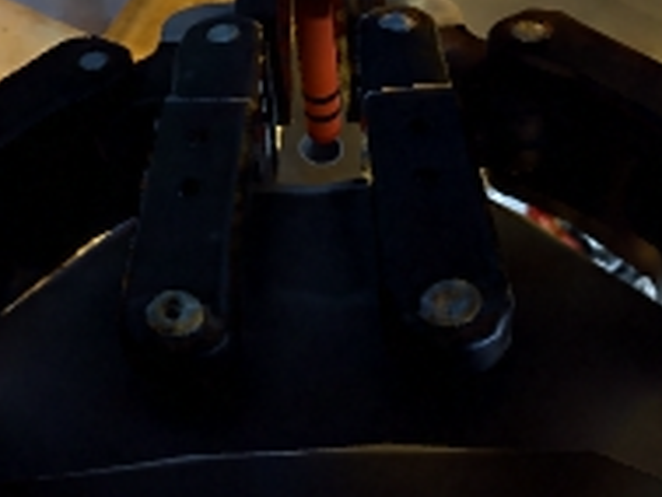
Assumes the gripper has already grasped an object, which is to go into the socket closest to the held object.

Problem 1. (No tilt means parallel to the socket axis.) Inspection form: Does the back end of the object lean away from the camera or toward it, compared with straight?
The back end leans 3° toward the camera.

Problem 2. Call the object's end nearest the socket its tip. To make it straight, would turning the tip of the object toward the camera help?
Yes

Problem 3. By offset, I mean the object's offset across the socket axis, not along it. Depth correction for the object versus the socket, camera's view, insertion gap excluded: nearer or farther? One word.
farther

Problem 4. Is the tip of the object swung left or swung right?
It's swung right.

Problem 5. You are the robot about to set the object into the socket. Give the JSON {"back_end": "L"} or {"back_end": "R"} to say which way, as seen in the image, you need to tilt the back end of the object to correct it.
{"back_end": "R"}

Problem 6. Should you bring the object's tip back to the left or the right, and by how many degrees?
The left, 8°
